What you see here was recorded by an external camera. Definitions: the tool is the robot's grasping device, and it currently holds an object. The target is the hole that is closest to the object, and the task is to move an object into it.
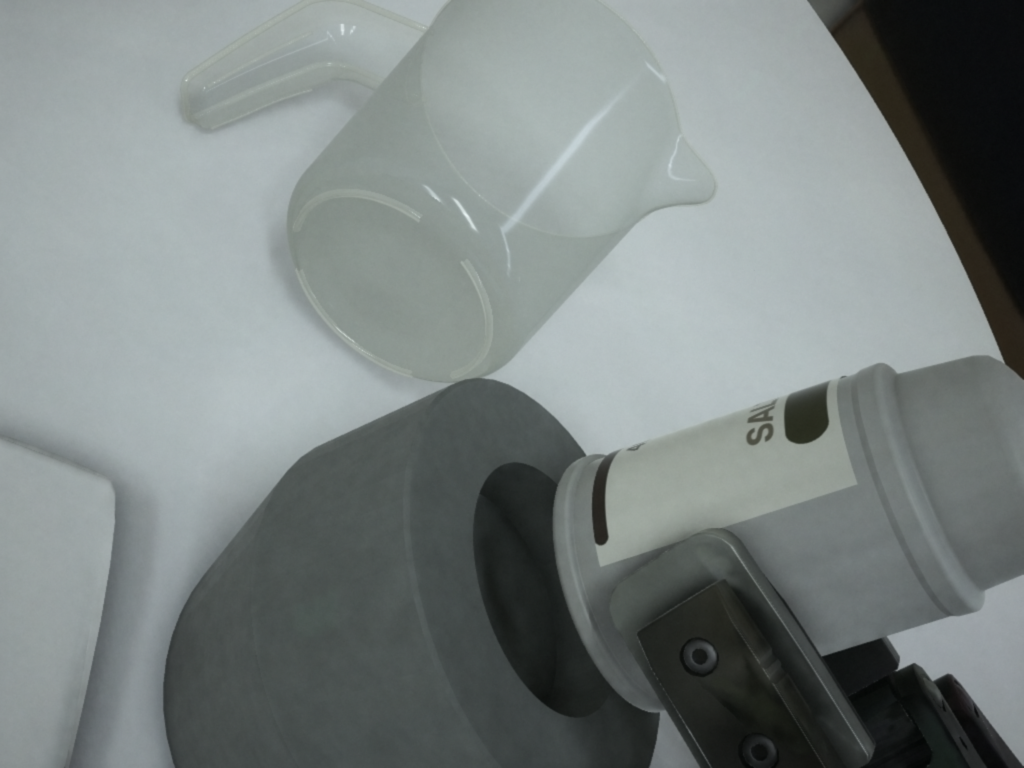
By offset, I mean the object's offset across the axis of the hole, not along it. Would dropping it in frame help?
No
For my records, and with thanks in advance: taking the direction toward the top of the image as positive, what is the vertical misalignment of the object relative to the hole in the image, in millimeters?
-3.1 mm
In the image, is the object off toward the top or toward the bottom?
Bottom
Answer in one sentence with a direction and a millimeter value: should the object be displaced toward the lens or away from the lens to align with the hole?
It should be displaced 1.8 mm toward the lens.
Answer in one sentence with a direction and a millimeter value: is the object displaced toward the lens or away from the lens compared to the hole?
It is displaced 1.8 mm away from the lens.
